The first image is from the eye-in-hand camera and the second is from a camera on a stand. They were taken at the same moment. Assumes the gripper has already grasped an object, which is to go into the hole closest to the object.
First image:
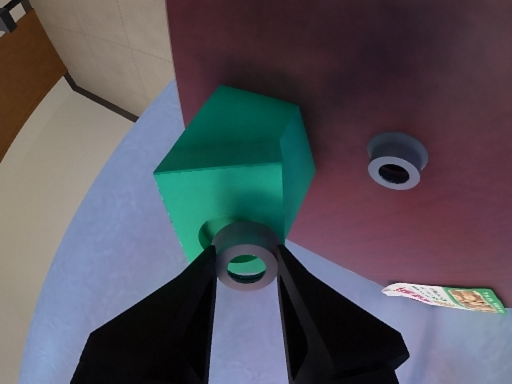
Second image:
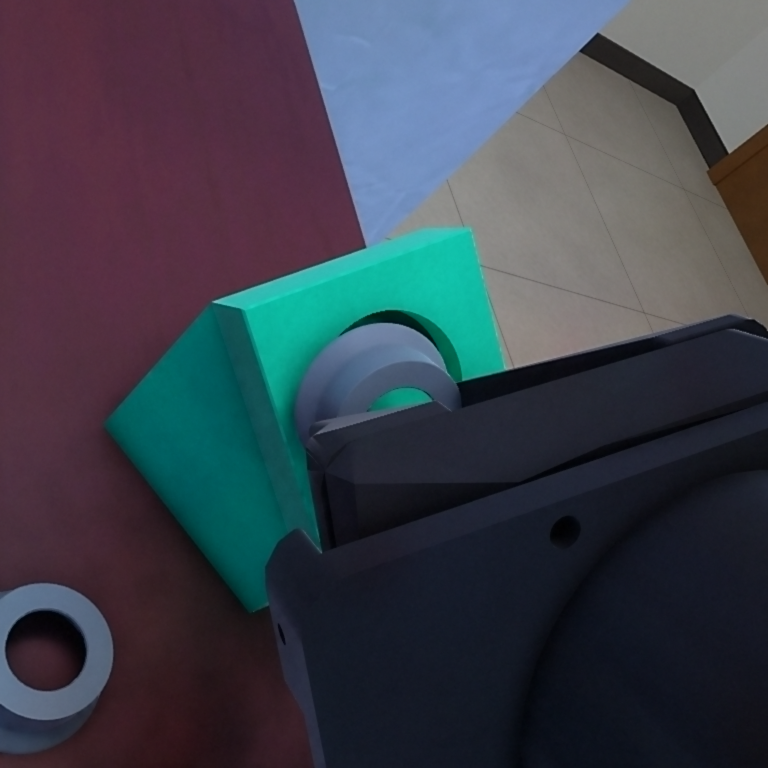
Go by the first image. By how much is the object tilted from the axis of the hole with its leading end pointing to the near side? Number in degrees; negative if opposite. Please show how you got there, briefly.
If it were straight, the object would be seen about 49° from end-on
It's seen about 37° from end-on
Its back end leans 49 - 37 = 12° to the near side, so its leading end points to the far side
Answer: -12
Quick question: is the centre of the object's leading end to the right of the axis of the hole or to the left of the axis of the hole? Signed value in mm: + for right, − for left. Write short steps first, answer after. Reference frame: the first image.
Leading end at (246, 251), hole at (232, 241)
Gap along the axis ≈ 6.3 mm
Pushed straight in, it lands at (247, 242)
Its miss has a component of 14.4 px right
Scale that way ≈ 1.81 px/mm
Offset = 14.4 / 1.81 = 8.0 mm
Answer: 8.0
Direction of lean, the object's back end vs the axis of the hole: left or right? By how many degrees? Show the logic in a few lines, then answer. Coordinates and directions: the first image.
Leading end at (246, 251)
10 mm back along its center line: (246, 263)
If it were straight, that would be at (245, 266)
The difference has a component of 0.8 px right
At about 1.99 px/mm, that's 0.8 / 1.99 = 0.4 mm
Its back end leans asin(0.4 / 10) = 2° that way, so its leading end points left
Answer: 2 degrees right
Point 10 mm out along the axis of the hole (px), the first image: (230, 255)
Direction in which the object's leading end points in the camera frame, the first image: [-0.03, -0.38, 0.92]
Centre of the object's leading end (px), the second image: (373, 401)
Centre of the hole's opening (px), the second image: (392, 391)
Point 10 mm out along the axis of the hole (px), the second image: (411, 397)
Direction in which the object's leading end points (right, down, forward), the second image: [-0.40, -0.36, 0.84]
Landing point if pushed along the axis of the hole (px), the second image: (361, 397)
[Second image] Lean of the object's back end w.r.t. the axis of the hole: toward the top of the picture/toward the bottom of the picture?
Down
